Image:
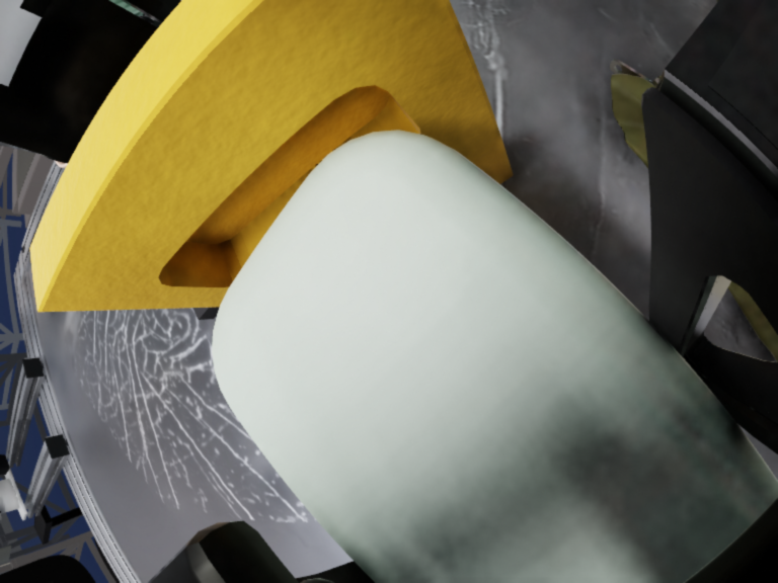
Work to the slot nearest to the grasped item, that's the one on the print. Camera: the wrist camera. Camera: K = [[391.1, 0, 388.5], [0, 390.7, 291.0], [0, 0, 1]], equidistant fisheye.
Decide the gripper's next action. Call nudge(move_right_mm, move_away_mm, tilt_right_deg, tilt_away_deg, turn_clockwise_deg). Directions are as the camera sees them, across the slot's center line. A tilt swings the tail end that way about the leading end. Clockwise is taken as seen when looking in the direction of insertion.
nudge(-0.3, -2.0, -13, 9, -1)
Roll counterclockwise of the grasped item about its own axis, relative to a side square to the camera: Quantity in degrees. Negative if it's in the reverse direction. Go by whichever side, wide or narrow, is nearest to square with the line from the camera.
19
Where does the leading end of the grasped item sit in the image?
(300, 238)
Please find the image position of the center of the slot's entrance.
(284, 207)
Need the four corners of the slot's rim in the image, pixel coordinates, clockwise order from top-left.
(147, 286), (370, 71), (429, 140), (241, 288)
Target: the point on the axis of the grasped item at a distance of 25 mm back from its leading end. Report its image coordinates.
(358, 302)
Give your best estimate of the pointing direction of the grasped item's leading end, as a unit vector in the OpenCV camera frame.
[-0.66, -0.68, 0.31]
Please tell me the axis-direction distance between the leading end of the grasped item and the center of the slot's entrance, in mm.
10
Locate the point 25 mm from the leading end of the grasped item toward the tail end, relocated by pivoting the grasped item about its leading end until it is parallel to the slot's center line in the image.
(341, 318)
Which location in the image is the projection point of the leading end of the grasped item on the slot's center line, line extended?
(298, 236)
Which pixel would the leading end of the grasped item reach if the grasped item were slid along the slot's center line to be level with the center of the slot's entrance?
(286, 210)
